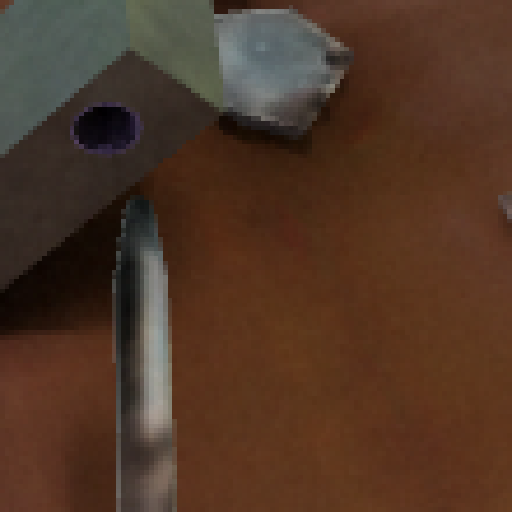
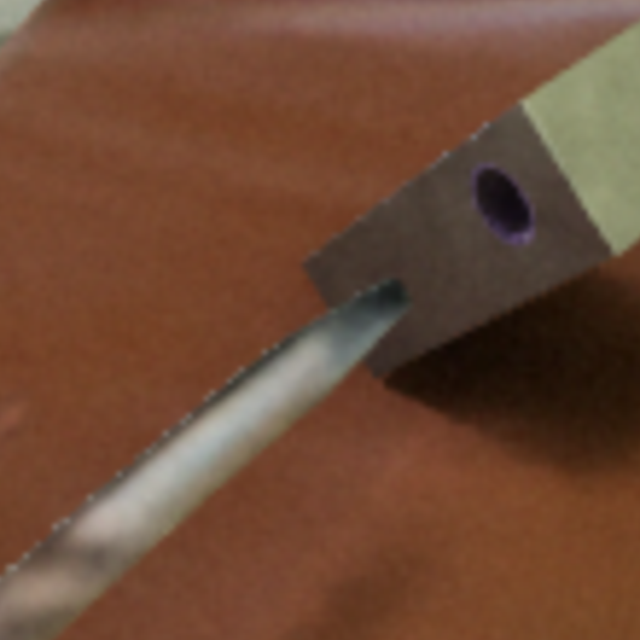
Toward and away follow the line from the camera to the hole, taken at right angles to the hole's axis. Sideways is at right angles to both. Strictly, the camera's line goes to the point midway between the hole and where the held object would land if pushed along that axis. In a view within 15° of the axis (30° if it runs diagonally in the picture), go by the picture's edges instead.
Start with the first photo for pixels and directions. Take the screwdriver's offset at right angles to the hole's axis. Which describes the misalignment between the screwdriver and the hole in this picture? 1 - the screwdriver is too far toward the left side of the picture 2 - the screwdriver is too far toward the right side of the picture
2

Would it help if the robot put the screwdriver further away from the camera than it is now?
Yes

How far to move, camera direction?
2.9 mm away from the camera.

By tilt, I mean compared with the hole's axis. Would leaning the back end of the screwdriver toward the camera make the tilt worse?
No
